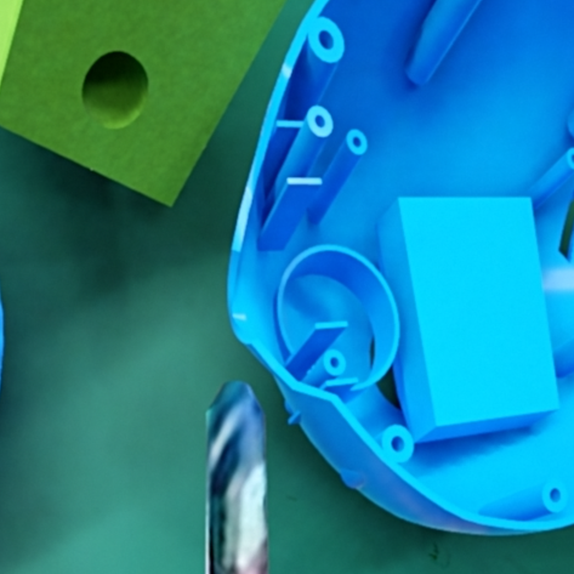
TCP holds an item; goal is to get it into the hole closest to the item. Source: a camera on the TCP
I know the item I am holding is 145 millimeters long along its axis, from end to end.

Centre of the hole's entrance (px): [115, 91]
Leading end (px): [235, 387]
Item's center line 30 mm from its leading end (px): [237, 530]
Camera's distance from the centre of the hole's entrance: 18.6 cm
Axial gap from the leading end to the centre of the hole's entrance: 74.4 mm
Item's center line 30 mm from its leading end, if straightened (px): [289, 518]
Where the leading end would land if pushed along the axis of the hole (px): [109, 80]
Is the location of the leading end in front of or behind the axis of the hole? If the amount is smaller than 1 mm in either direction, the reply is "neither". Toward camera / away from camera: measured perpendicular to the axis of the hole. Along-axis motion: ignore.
In front
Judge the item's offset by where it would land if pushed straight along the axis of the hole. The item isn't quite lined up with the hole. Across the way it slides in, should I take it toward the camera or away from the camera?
away
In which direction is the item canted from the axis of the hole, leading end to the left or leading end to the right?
Right
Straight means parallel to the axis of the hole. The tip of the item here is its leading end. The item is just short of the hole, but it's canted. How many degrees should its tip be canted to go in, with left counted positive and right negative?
+20.5°
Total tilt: 20.8 deg
